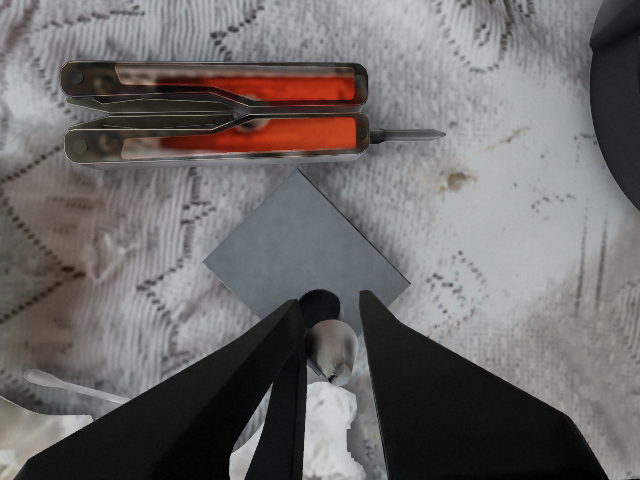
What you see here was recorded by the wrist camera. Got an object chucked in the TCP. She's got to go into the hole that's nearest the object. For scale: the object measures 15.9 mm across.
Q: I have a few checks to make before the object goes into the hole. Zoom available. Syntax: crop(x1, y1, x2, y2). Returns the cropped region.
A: crop(270, 250, 400, 380)
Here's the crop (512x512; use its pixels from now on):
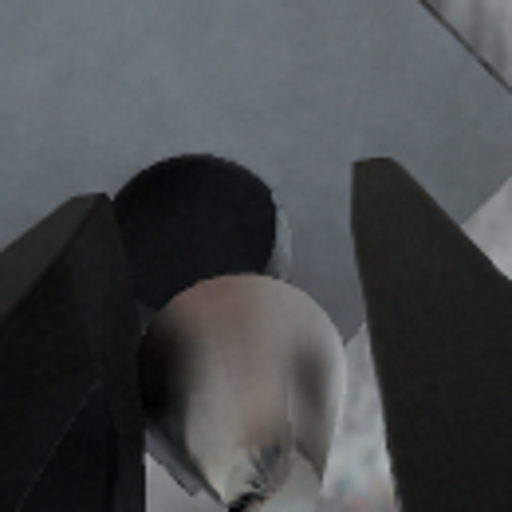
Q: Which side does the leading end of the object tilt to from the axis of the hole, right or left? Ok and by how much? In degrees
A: 2° left
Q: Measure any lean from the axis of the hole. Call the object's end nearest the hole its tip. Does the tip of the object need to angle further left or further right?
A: Further right
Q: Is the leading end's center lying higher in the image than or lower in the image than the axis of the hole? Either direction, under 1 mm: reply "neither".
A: lower
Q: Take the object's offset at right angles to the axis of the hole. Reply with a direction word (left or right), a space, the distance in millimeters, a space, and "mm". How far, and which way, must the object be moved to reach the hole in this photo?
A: left 1.6 mm
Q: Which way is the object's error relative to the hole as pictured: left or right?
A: Right
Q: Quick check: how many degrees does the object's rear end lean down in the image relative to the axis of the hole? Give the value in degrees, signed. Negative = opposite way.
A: 6
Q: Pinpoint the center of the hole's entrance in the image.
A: (194, 250)
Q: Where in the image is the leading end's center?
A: (239, 376)
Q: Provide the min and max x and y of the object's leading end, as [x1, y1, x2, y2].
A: [132, 273, 345, 477]
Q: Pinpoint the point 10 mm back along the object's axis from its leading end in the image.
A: (257, 435)
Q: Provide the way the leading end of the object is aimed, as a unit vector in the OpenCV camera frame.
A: [-0.10, -0.15, 0.98]
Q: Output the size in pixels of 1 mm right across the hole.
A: 10.9
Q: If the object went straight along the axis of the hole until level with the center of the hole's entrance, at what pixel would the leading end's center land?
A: (212, 284)
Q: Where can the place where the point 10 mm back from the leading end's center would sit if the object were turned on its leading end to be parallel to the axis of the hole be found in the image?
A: (252, 420)
